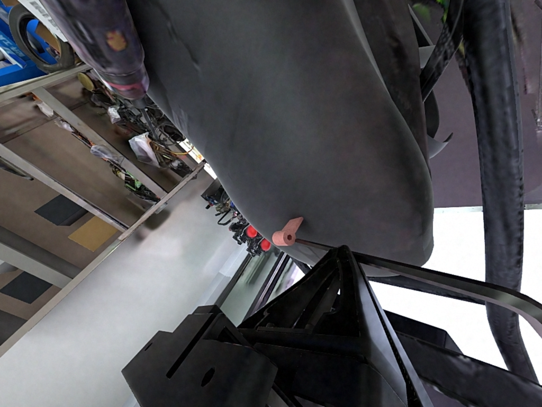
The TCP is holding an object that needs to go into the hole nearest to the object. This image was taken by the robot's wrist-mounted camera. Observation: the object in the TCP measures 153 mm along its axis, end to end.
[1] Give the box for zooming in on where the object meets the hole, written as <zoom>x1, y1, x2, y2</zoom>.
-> <zoom>240, 190, 340, 290</zoom>
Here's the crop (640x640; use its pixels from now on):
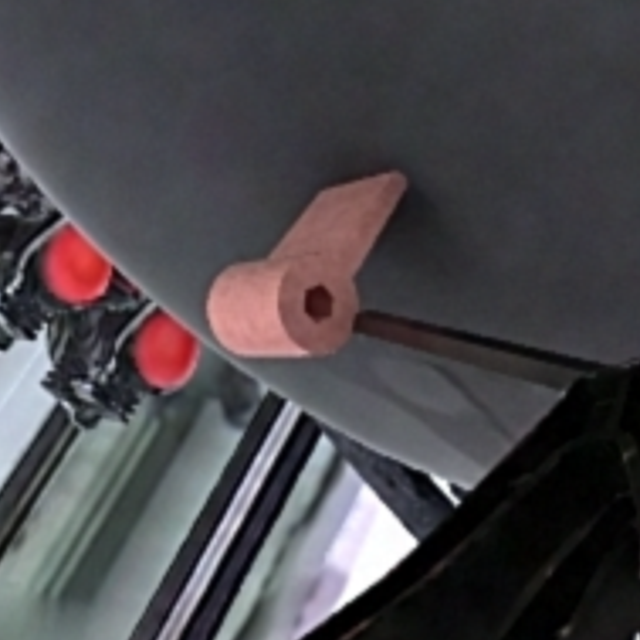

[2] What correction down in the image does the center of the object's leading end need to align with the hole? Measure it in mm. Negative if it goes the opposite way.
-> -4.1
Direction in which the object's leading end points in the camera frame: [-0.27, 0.09, 0.96]
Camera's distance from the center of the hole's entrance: 19.4 cm
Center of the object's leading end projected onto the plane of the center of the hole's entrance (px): (359, 325)

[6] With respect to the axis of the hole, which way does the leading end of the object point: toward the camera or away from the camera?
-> Away

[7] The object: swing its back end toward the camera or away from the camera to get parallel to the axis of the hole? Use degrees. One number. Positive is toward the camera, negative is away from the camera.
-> -14
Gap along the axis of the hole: 1.7 mm

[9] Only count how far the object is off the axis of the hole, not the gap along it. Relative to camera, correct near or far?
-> Near
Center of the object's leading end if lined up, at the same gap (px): (324, 302)

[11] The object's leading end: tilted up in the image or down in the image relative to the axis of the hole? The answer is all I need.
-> Up
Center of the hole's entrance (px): (318, 303)
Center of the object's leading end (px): (365, 325)
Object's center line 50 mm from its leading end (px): (528, 369)
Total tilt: 15 degrees
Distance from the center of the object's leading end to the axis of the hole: 9.1 mm
